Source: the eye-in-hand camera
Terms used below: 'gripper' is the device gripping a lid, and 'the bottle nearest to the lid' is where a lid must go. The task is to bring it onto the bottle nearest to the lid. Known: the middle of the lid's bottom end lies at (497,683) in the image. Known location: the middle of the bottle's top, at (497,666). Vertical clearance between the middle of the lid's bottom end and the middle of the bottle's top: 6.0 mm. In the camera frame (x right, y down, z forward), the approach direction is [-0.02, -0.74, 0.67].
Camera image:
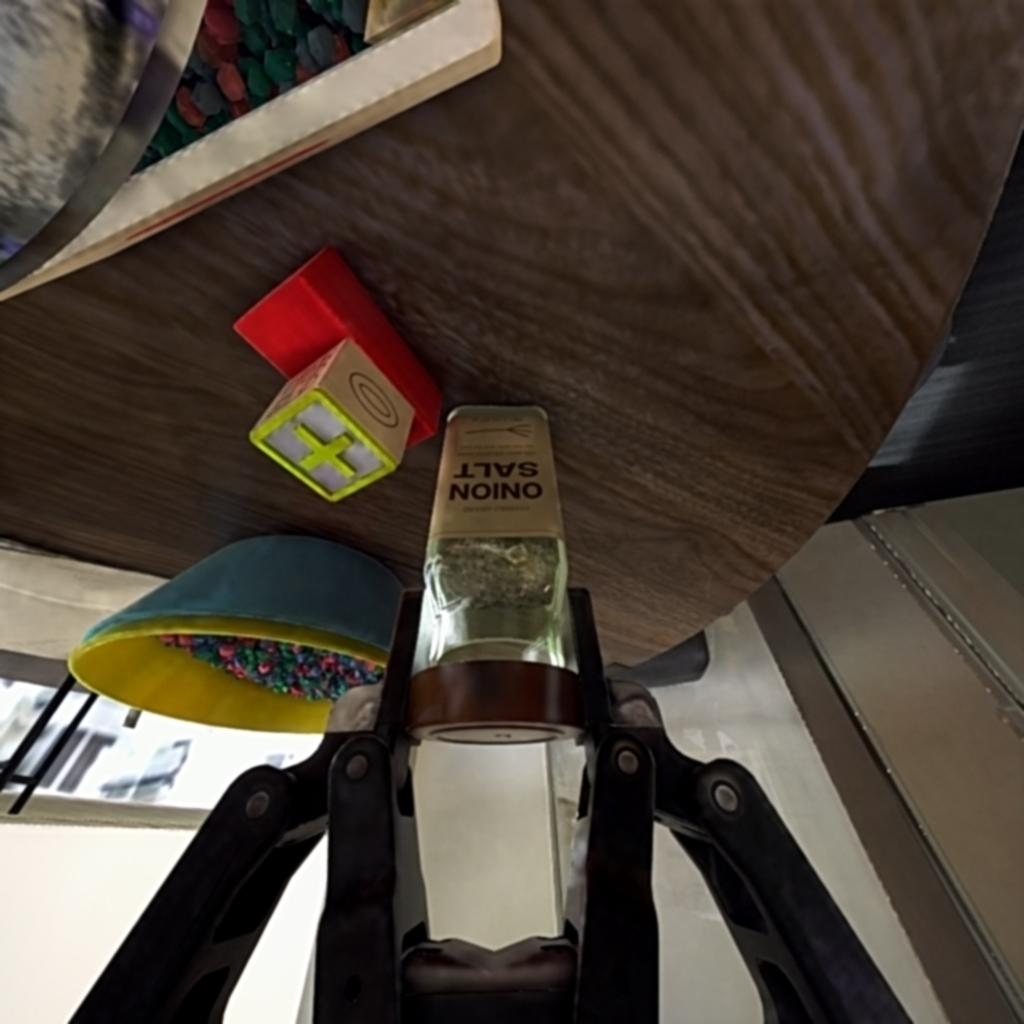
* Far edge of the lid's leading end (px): (497,700)
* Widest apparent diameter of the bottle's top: 135 px
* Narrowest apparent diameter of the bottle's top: 50 px
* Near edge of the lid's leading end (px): (497,658)
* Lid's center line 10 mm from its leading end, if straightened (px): (497,725)
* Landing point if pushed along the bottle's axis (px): (497,660)
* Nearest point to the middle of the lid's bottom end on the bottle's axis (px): (497,688)
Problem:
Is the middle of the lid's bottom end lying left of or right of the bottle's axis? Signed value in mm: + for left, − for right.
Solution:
-0.1
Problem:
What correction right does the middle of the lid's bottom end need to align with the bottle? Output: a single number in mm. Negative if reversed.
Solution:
-0.1
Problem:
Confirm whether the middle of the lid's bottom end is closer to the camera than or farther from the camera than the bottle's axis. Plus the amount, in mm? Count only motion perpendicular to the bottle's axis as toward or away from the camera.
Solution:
Closer, 4.2 mm
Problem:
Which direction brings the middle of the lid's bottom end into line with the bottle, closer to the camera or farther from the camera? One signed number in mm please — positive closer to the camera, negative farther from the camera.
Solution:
-4.2
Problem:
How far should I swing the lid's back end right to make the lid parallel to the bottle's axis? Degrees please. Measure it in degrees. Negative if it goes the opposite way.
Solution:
0
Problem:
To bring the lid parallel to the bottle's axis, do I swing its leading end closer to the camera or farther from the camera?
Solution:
Farther
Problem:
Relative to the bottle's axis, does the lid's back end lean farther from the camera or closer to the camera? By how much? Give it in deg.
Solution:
Farther, 5°
